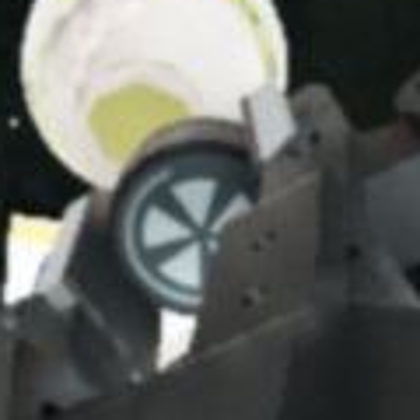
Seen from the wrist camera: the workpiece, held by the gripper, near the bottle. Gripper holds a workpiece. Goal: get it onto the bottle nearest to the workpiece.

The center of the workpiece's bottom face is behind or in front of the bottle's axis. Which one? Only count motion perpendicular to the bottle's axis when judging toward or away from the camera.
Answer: behind
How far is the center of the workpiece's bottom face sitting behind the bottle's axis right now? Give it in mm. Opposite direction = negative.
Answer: 7.0
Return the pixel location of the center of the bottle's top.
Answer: (139, 140)
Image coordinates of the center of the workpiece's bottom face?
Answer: (205, 202)
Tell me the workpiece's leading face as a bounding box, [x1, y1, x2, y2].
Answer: [117, 116, 294, 281]
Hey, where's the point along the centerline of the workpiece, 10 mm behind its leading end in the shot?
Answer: (203, 221)
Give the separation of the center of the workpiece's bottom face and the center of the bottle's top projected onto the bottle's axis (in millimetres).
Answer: 11.1
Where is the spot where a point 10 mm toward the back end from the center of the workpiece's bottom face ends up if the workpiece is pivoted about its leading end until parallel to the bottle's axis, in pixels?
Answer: (206, 225)
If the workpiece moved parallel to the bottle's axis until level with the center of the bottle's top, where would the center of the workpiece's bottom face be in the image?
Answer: (204, 179)
